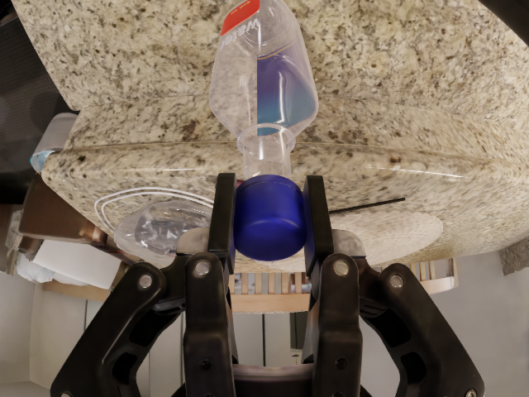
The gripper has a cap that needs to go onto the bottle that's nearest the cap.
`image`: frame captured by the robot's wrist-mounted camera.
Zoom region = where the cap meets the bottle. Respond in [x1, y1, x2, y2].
[150, 120, 350, 320]
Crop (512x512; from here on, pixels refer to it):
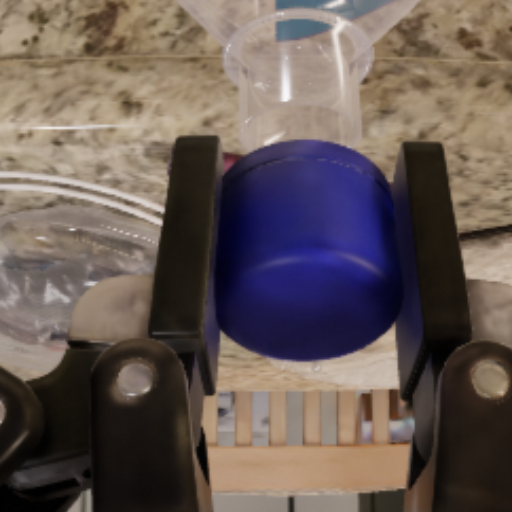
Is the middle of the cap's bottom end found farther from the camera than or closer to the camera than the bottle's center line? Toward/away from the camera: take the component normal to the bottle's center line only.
closer
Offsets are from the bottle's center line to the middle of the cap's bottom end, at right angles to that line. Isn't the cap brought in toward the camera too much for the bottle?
Yes
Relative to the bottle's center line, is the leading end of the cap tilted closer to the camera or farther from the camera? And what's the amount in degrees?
17° farther
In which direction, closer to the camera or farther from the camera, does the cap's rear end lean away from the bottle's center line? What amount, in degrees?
17° closer
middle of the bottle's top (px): (300, 135)
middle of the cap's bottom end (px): (303, 205)
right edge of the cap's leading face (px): (391, 203)
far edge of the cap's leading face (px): (304, 262)
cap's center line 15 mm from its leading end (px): (305, 274)
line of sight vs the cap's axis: 46°
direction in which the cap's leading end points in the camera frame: [-0.01, -0.72, 0.70]
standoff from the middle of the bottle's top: 2.2 cm
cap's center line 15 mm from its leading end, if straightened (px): (305, 288)
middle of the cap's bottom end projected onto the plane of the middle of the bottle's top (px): (300, 102)
